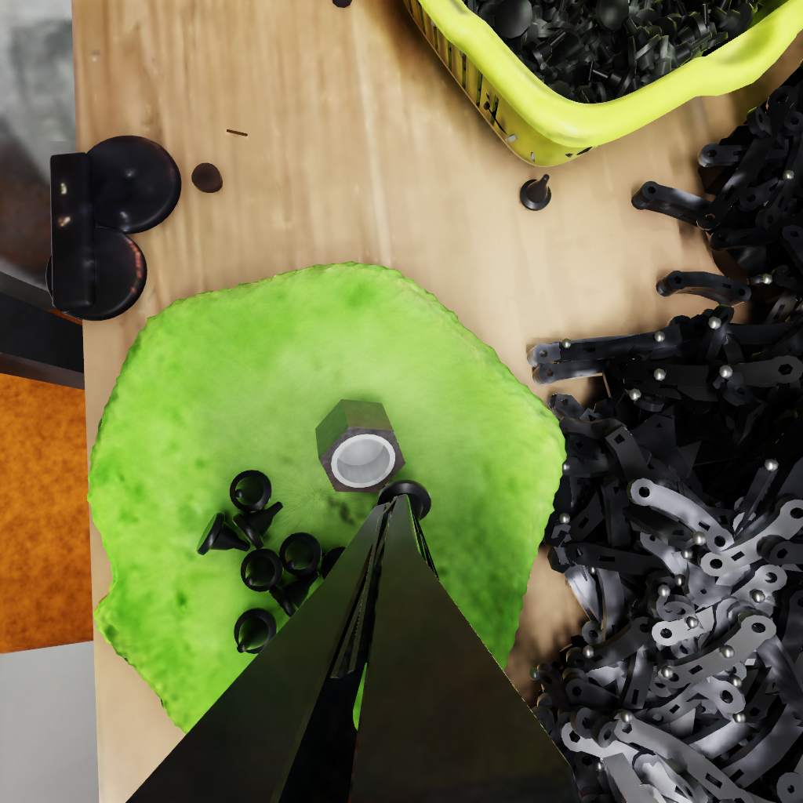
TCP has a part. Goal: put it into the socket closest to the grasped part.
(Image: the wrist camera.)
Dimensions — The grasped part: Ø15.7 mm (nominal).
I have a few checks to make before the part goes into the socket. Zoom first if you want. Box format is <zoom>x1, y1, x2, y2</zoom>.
<zoom>300, 390, 470, 560</zoom>
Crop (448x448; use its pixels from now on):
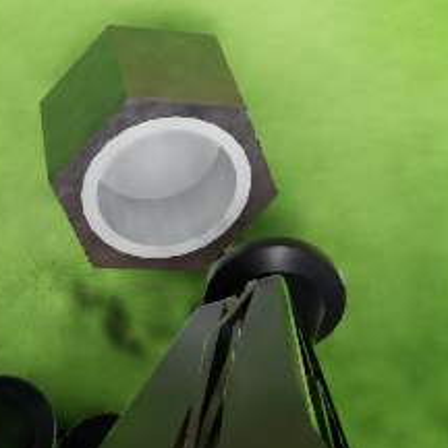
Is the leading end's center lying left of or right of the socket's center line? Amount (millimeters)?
8.4 mm right
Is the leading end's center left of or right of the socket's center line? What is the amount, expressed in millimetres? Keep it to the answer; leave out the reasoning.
8.4 mm right
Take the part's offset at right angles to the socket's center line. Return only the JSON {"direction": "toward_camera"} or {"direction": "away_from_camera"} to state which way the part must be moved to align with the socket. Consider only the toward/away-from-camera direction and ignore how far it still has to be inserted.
{"direction": "toward_camera"}
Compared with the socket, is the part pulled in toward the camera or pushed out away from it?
Pushed out
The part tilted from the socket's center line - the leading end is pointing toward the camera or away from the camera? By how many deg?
3° away
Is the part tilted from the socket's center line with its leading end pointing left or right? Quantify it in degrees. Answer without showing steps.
10° right
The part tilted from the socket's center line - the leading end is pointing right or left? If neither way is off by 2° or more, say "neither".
right
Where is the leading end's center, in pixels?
(274, 286)
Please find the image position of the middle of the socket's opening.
(167, 189)
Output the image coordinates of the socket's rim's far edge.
(185, 242)
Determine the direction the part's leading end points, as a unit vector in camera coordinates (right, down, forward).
[-0.05, -0.47, 0.88]
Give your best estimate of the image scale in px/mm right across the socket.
8.2
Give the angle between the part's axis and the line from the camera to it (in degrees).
41
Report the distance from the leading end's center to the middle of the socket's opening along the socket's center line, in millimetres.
17.2
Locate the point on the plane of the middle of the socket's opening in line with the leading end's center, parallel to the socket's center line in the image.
(241, 198)
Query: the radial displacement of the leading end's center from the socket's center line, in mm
9.7
